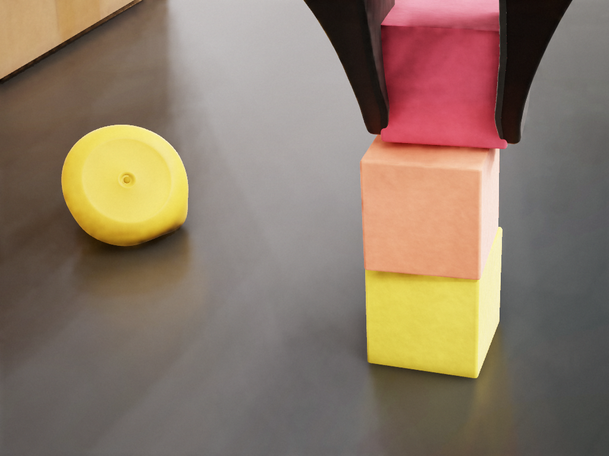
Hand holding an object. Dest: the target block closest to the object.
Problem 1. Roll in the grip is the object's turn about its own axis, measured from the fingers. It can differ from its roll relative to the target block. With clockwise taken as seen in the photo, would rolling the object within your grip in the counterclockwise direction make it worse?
Yes
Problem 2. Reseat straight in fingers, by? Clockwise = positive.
+2°
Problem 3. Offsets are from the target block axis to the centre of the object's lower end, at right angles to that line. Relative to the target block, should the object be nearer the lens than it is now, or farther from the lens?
Nearer
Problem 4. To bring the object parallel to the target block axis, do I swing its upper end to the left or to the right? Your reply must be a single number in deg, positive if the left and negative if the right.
1
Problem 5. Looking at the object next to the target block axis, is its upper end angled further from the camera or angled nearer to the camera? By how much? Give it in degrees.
1 degree nearer
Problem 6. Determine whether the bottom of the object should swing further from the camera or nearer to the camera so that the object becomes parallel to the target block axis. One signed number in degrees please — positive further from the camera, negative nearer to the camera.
-1
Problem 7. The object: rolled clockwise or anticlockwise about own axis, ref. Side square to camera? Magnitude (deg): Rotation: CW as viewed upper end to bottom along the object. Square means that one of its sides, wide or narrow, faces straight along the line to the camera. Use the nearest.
7 degrees clockwise
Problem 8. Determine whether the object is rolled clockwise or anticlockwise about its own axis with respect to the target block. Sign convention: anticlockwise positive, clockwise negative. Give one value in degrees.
3
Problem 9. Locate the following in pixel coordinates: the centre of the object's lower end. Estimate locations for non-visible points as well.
[450, 123]
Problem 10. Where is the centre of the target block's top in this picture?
[431, 141]
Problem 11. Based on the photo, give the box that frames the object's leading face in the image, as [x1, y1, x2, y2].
[379, 98, 516, 150]
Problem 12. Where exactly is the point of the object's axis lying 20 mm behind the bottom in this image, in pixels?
[451, 59]
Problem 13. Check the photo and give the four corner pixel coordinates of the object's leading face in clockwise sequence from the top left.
[399, 98], [516, 105], [506, 150], [379, 142]
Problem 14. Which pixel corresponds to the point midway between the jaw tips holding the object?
[448, 118]
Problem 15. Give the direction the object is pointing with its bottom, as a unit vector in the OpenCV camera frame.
[0.04, 0.88, 0.46]
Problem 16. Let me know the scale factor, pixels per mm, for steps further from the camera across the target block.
1.3
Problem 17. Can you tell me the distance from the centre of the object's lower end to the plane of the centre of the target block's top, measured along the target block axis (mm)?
1
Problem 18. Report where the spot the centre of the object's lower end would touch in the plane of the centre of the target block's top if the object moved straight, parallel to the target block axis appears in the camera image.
[450, 127]
